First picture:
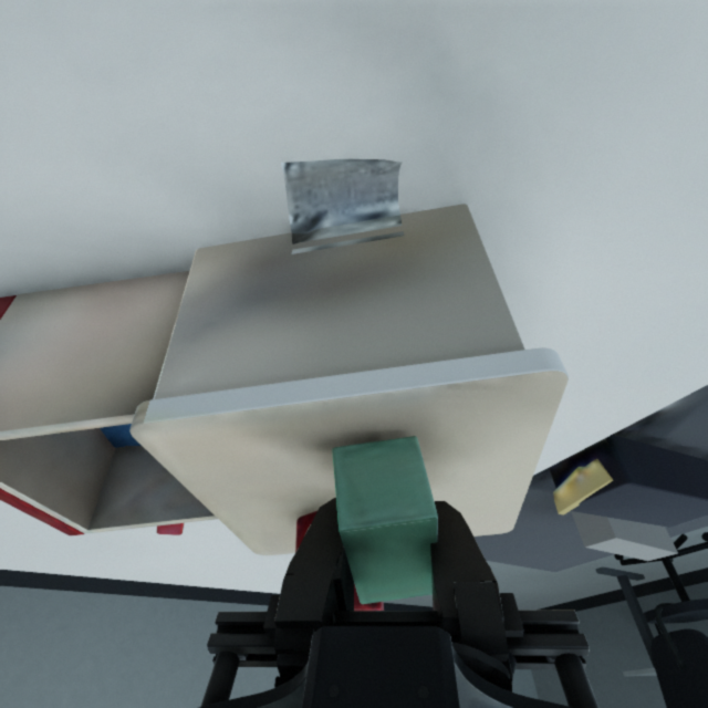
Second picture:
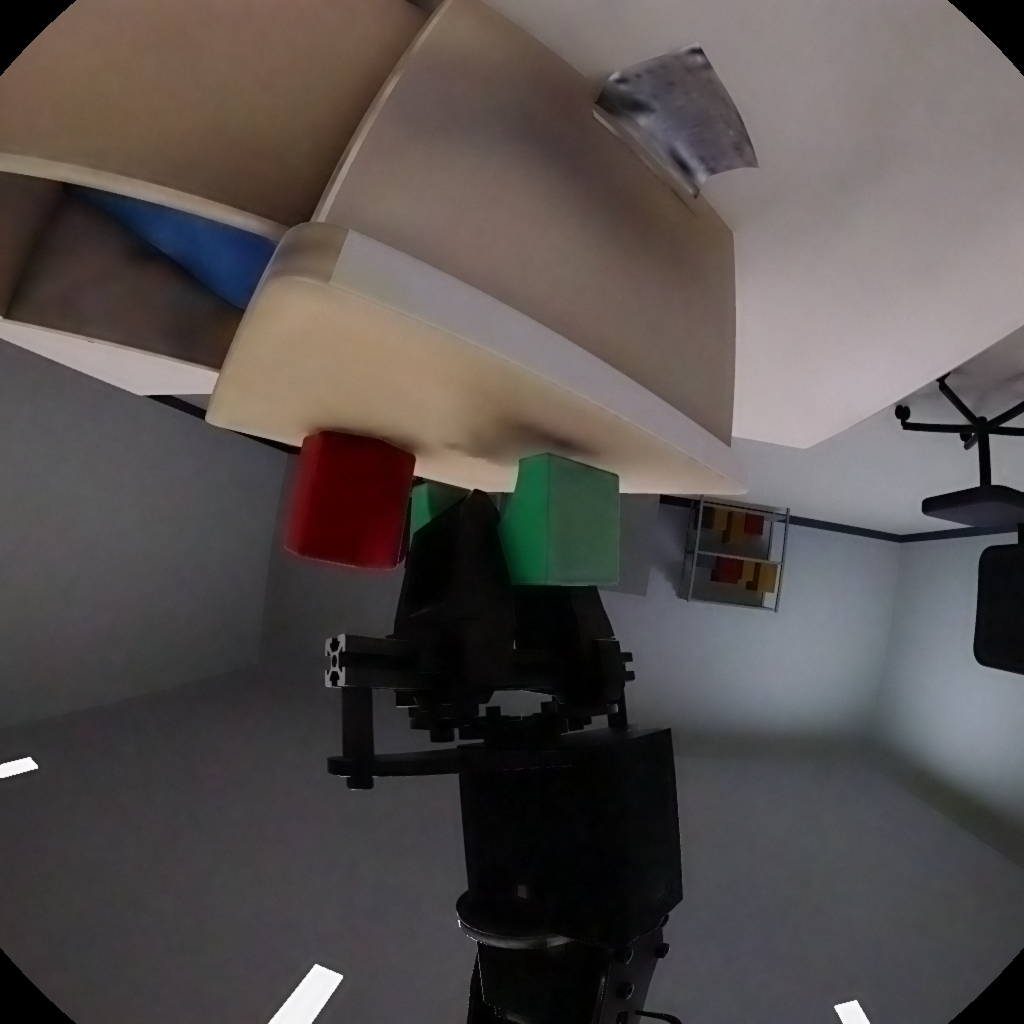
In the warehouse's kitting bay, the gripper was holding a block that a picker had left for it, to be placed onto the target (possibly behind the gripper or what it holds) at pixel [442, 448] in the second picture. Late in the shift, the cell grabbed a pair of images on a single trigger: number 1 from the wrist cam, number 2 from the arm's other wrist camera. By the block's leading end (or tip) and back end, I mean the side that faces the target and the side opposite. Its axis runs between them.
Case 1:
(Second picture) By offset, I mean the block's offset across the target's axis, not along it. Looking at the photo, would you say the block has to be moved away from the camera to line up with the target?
Yes
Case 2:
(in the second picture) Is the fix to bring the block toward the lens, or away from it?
Away from the lens, 18.2 mm.
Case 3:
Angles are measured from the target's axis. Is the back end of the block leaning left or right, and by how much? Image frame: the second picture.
Right, 7°
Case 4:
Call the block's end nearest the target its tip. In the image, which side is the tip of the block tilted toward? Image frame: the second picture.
Left
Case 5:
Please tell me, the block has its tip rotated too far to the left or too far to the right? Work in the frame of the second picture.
Too far to the left.
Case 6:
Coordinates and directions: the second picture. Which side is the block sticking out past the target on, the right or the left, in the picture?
right
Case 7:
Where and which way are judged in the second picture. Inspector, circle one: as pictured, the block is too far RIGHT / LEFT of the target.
Right
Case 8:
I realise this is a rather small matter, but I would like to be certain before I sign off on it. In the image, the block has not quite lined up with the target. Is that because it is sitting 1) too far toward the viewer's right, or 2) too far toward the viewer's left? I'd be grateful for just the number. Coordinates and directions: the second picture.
1
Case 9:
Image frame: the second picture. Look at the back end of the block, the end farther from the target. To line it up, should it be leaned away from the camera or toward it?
Away
